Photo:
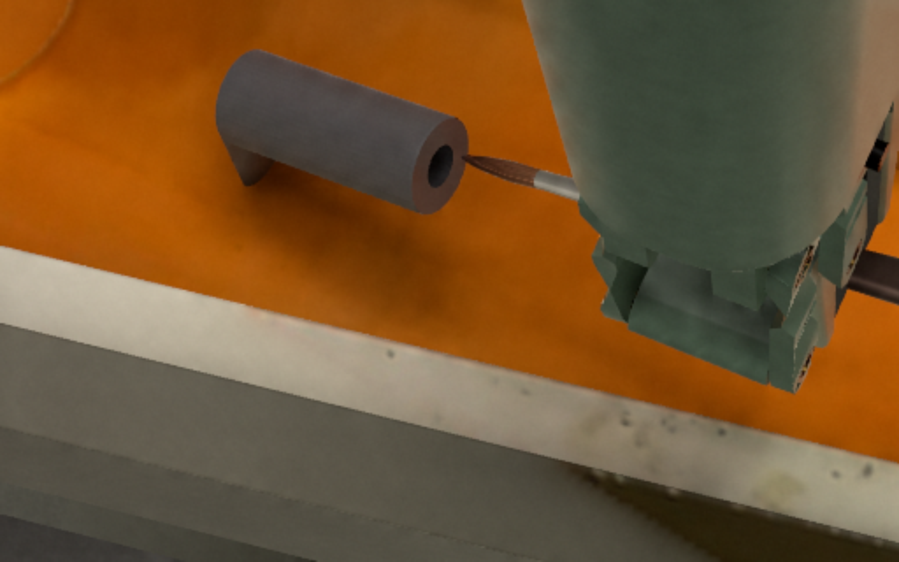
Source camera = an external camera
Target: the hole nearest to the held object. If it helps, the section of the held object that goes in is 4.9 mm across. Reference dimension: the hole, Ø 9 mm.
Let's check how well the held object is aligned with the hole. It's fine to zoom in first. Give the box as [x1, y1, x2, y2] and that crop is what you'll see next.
[410, 40, 610, 240]
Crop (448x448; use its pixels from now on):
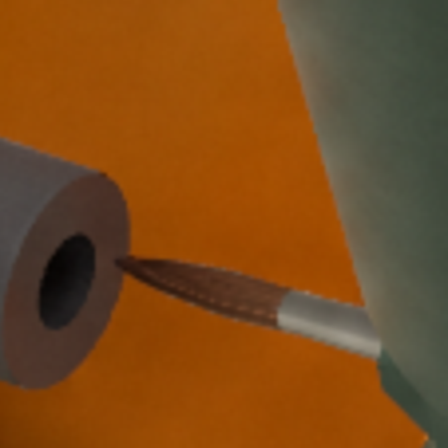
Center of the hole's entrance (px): [66, 282]
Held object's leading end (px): [116, 261]
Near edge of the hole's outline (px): [43, 274]
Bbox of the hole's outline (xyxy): [38, 233, 95, 330]
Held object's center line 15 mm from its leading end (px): [256, 300]
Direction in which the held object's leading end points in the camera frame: [-0.80, -0.26, 0.54]
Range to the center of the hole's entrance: 50.7 cm
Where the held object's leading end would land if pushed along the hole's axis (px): [99, 255]
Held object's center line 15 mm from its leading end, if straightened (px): [259, 311]
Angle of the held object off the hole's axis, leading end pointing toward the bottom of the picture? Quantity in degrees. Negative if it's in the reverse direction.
3.0
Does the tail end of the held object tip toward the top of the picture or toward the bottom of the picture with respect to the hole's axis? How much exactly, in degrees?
3.0° up
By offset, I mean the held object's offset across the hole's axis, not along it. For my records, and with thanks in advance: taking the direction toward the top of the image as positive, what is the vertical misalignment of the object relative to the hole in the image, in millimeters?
+3.2 mm
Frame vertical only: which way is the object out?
Toward the top
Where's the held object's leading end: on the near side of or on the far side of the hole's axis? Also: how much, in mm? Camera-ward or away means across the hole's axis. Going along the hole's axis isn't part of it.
3.9 mm to the far side
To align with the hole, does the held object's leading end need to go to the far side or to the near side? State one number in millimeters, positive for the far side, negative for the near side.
-3.9
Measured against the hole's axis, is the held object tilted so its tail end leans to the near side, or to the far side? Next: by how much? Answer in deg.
4.7° to the near side
